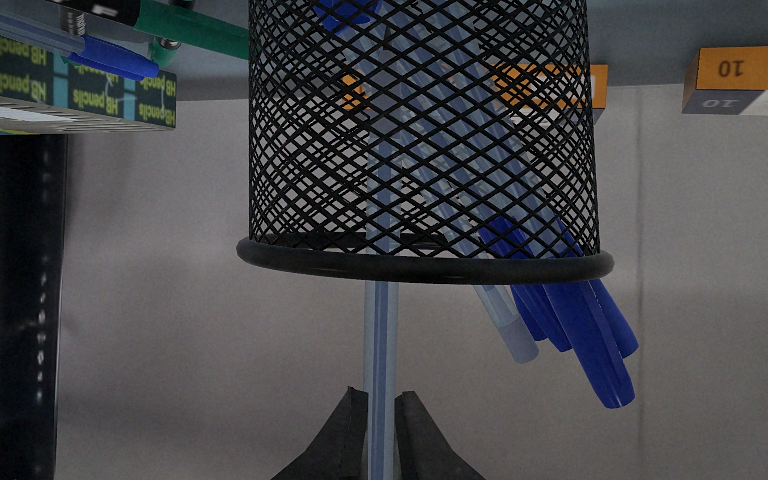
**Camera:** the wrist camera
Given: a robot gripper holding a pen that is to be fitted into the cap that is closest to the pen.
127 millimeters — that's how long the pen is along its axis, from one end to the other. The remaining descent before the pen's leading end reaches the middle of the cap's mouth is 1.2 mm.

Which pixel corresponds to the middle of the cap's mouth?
(353, 19)

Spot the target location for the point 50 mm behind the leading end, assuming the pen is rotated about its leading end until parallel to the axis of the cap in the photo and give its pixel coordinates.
(380, 253)

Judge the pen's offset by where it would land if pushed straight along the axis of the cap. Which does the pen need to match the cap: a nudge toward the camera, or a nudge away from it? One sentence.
It needs a nudge away from the camera.

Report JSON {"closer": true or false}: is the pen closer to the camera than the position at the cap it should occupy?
{"closer": true}

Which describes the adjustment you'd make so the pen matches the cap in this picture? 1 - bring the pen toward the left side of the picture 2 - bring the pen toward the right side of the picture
1

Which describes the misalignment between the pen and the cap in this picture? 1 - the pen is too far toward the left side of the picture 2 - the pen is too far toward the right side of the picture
2

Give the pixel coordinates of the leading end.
(388, 23)

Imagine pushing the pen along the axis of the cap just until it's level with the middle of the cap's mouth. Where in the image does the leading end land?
(388, 17)

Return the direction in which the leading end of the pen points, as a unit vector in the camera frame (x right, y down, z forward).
[0.03, -1.00, -0.06]

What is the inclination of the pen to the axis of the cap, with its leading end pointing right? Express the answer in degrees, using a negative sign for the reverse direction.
-1

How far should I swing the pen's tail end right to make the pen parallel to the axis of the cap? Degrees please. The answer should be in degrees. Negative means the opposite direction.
-1

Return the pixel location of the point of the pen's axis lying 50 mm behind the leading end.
(382, 253)

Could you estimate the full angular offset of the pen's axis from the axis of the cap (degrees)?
1 degree
